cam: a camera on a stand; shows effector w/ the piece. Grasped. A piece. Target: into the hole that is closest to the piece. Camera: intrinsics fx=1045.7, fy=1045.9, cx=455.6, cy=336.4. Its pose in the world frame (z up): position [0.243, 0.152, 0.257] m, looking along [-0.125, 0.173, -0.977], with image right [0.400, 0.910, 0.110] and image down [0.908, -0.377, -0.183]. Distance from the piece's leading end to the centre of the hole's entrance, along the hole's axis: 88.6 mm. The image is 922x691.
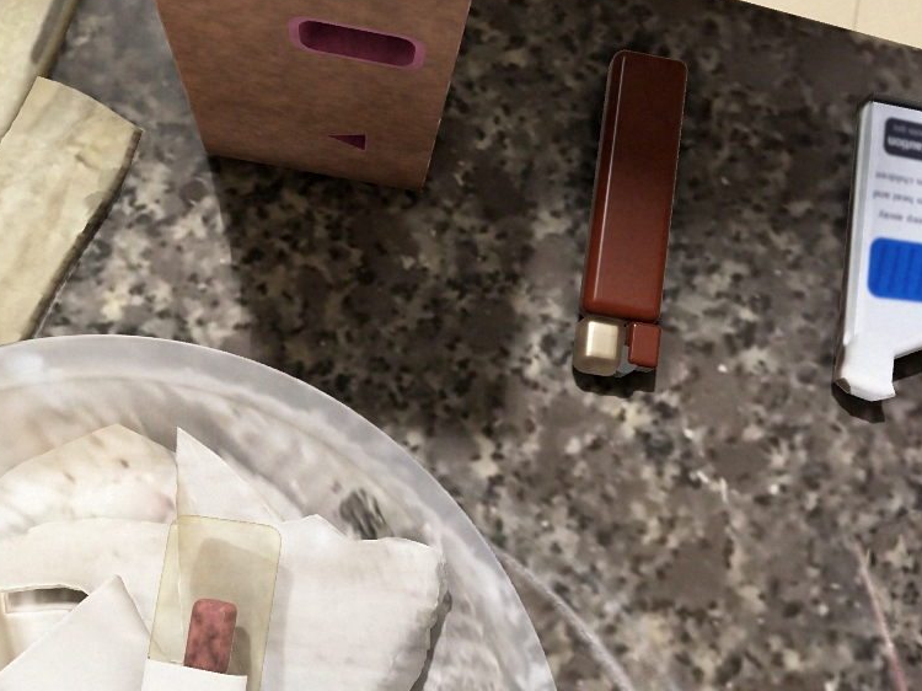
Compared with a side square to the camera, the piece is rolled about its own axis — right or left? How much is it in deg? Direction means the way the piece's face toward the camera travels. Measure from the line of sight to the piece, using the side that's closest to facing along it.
Left, 33°
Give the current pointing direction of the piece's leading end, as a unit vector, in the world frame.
[-0.86, 0.51, 0.02]
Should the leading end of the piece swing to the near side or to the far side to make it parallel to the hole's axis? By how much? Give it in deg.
Far side, 1°
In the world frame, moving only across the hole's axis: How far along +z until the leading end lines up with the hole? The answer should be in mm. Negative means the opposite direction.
12.7
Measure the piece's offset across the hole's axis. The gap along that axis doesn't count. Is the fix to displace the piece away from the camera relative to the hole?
No
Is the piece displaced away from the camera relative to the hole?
Yes
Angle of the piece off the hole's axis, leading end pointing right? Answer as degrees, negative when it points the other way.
-2
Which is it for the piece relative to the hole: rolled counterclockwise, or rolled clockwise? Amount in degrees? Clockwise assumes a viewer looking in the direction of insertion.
Counterclockwise, 28°
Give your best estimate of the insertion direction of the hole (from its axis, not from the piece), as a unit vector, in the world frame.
[-0.85, 0.53, 0.00]
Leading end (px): (227, 519)
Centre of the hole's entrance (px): (357, 44)
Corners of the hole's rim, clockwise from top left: (297, 17), (417, 40), (412, 68), (299, 47)
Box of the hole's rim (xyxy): [297, 17, 417, 68]
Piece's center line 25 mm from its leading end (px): (204, 663)
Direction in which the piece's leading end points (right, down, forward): [0.12, -0.98, 0.18]
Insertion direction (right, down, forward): [0.15, -0.97, 0.20]
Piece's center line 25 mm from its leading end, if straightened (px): (200, 663)
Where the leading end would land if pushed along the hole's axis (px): (314, 65)
